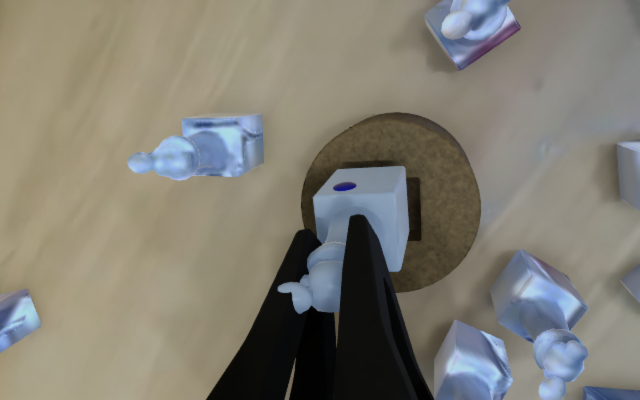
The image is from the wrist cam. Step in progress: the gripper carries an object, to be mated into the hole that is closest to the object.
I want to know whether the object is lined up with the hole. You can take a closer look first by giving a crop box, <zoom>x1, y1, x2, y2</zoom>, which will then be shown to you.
<zoom>240, 90, 470, 320</zoom>
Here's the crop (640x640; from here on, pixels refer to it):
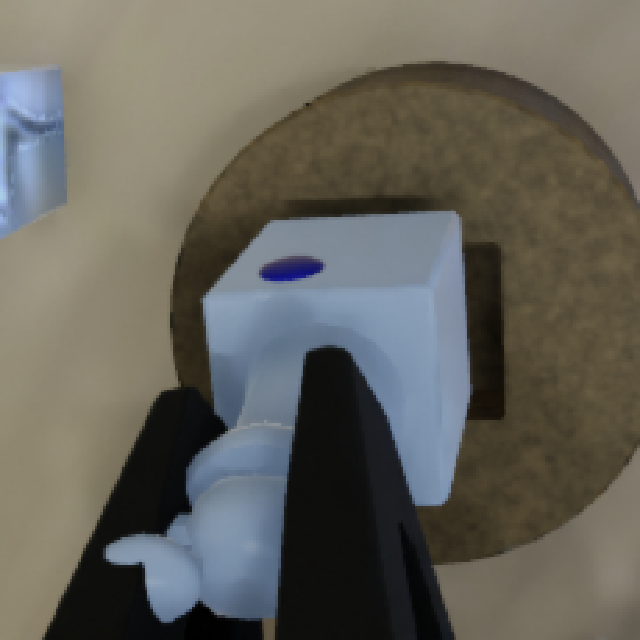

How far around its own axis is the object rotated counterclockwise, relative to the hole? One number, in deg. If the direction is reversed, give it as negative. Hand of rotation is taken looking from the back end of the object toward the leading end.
+1

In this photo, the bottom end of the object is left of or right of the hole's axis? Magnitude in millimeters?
4.0 mm left

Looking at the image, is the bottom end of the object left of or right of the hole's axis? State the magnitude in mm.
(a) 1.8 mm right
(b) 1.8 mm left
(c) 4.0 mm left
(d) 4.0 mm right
c

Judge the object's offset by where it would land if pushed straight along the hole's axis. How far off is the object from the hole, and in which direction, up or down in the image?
7.2 mm up

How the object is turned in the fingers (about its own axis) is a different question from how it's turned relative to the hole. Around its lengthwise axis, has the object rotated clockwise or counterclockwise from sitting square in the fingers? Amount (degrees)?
8° clockwise

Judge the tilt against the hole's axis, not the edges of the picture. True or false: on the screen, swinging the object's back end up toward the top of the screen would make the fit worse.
False

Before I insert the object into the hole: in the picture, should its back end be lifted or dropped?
Lifted

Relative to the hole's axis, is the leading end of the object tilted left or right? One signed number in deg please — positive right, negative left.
+1

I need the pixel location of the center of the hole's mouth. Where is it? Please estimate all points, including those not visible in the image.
(410, 333)

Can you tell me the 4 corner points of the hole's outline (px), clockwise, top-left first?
(315, 247), (500, 242), (505, 420), (325, 420)

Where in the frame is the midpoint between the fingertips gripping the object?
(272, 393)

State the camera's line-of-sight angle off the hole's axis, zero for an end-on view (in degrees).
15

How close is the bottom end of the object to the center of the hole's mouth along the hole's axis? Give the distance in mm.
15.8 mm

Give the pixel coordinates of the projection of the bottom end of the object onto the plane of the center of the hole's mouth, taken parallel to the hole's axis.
(382, 280)

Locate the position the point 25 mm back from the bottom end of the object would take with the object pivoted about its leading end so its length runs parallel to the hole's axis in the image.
(342, 360)

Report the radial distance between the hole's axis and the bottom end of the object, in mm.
8.2
